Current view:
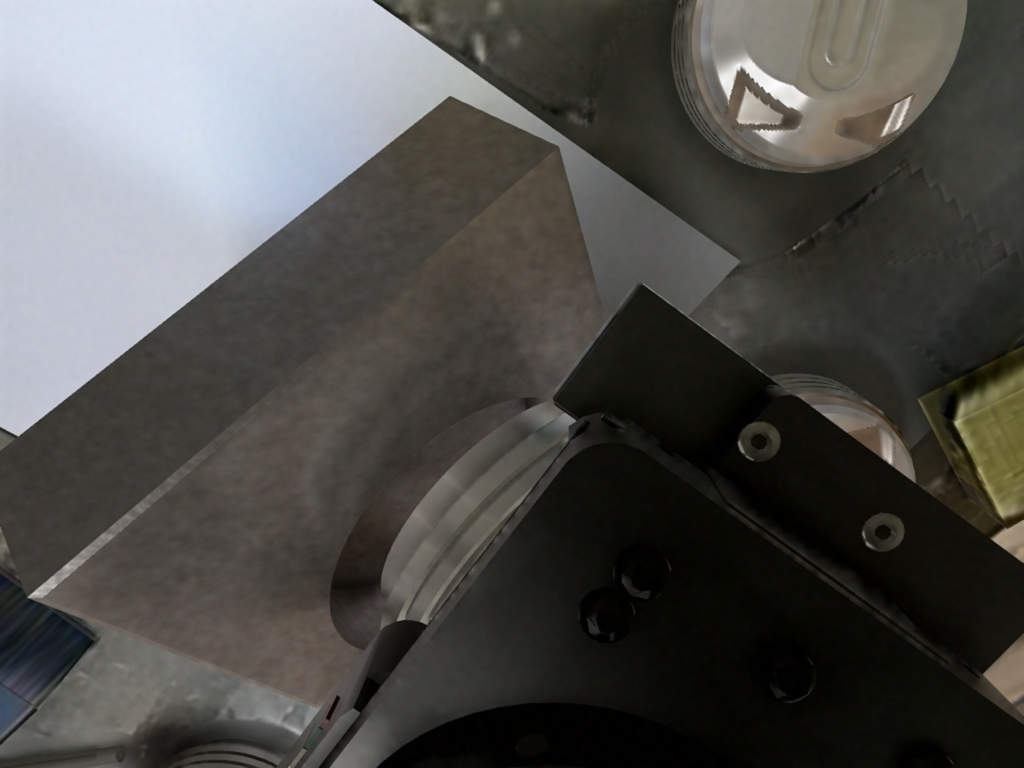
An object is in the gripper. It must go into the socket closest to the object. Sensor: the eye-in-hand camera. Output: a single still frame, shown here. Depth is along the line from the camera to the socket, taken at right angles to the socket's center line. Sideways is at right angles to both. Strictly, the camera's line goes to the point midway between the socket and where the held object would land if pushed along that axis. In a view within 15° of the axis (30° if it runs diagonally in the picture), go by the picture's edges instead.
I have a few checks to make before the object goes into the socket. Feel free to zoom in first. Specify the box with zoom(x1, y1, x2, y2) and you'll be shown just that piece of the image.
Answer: zoom(160, 100, 780, 720)
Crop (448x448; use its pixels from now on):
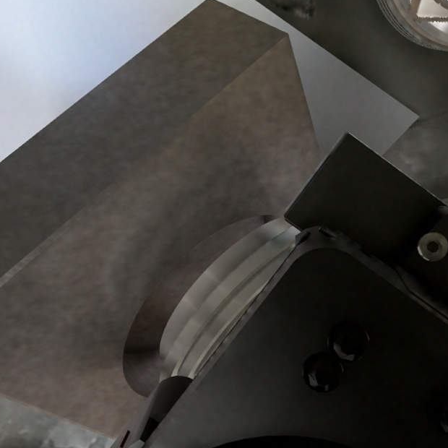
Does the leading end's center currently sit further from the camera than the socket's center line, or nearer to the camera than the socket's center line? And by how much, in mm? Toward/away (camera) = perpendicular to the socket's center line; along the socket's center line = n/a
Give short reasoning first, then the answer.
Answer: Leading end at (242, 293), socket at (223, 310)
Gap along the axis ≈ 6.8 mm
Pushed straight in, it lands at (230, 282)
Its miss has a component of 15.2 px nearer to the camera
Scale that way ≈ 1.39 px/mm
Offset = 15.2 / 1.39 = 10.9 mm
=> 10.9 mm nearer
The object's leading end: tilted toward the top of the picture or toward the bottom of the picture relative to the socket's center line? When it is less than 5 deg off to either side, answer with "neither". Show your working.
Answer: Leading end at (242, 293)
10 mm back along its center line: (261, 313)
If it were straight, that would be at (260, 311)
The difference has a component of 0.7 px toward the bottom of the picture
At about 2.95 px/mm, that's 0.7 / 2.95 = 0.2 mm
Its back end leans asin(0.2 / 10) = 1° that way, so its leading end points toward the top of the picture
=> neither
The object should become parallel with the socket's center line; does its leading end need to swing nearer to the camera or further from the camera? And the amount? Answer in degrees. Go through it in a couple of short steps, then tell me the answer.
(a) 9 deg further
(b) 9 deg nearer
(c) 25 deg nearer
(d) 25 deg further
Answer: Leading end at (242, 293)
10 mm back along its center line: (261, 313)
If it were straight, that would be at (260, 311)
The difference has a component of 2.0 px further from the camera
At about 1.33 px/mm, that's 2.0 / 1.33 = 1.5 mm
Its back end leans asin(1.5 / 10) = 9° that way, so its leading end points nearer to the camera
=> a
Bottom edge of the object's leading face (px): (168, 366)
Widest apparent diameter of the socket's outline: 231 px
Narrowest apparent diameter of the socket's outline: 115 px
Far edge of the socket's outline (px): (258, 342)
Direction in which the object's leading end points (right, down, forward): [-0.67, -0.60, 0.45]
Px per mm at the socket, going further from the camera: 1.3
